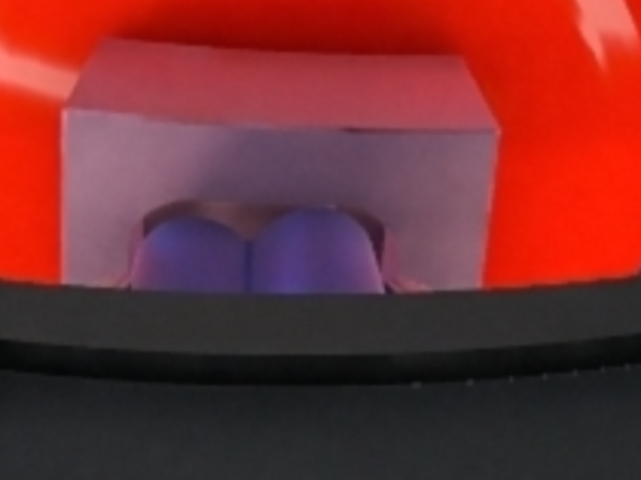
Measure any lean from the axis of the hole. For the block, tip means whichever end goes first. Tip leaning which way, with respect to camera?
Away from the camera.
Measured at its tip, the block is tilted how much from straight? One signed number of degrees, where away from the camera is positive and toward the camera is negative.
+6°
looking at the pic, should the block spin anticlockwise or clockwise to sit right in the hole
clockwise
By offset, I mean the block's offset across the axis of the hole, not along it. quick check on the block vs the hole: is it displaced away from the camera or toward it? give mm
toward the camera, 2.1 mm
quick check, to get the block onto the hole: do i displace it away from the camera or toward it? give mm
away from the camera, 2.1 mm
